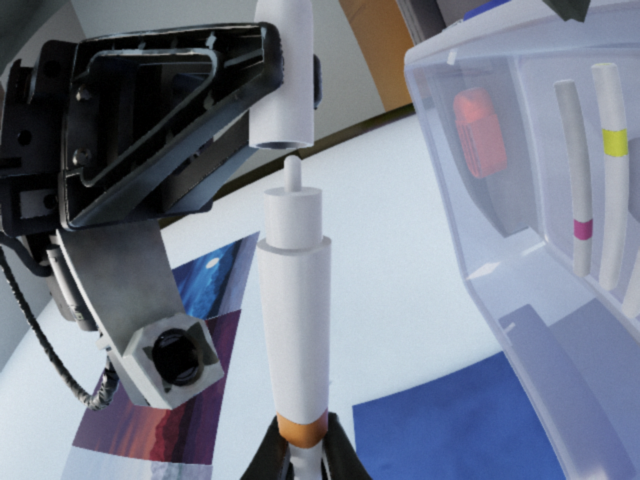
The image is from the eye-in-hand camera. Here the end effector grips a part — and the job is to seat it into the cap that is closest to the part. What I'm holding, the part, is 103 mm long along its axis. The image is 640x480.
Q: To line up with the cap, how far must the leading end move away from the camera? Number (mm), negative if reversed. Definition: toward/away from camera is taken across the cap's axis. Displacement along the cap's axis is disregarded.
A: 13.2
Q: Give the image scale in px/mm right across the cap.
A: 4.7
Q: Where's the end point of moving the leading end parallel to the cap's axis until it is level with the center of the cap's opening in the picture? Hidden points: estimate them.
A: [292, 134]
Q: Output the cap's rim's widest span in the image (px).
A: 52 px
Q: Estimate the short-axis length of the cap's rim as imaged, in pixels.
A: 7 px
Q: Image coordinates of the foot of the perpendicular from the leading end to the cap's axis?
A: [281, 161]
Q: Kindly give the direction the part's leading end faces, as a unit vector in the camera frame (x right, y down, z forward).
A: [0.00, -0.94, -0.33]
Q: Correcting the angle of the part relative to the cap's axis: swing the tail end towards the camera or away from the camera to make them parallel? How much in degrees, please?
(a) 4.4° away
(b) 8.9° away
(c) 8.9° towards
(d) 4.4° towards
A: c
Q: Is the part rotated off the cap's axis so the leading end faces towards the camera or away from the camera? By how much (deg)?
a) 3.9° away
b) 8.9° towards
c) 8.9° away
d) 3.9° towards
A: b
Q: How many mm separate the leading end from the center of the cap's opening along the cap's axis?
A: 3.6 mm
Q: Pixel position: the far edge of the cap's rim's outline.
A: [281, 148]
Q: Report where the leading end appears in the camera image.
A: [292, 155]
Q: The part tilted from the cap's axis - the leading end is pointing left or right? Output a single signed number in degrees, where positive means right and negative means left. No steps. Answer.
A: -0.7
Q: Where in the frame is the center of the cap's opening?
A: [281, 145]
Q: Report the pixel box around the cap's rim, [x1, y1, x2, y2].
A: [255, 141, 307, 148]
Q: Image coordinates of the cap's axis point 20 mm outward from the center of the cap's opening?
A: [282, 237]
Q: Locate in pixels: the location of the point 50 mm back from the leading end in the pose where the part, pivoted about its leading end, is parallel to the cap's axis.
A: [299, 400]
